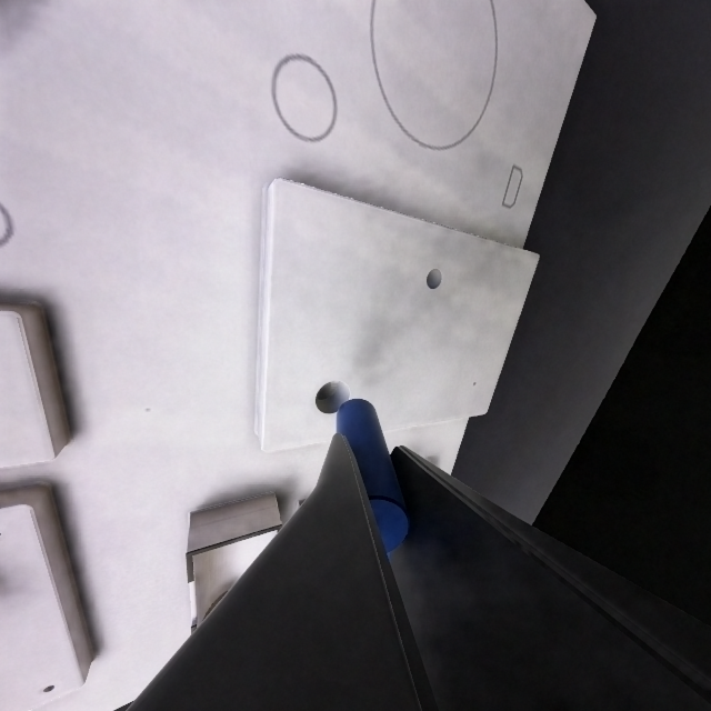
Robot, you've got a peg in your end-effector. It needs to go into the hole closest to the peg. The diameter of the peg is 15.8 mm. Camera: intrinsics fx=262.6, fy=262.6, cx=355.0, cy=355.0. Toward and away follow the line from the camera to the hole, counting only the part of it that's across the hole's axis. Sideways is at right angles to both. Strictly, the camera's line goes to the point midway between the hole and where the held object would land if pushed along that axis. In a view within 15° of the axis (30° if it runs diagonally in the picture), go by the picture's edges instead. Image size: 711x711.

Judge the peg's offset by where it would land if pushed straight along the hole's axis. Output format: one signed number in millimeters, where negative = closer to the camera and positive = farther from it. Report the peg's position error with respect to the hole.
-2
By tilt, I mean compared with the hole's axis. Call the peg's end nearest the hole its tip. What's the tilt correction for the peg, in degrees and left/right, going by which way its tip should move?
15° left
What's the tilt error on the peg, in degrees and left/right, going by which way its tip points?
15° right
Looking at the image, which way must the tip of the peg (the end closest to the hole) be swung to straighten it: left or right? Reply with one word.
left
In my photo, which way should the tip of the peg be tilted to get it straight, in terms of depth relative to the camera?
Toward the camera
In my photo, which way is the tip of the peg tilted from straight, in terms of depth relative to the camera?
Away from the camera
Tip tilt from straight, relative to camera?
18° away from the camera.
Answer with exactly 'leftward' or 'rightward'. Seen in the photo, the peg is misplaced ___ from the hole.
rightward
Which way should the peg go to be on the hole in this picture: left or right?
left
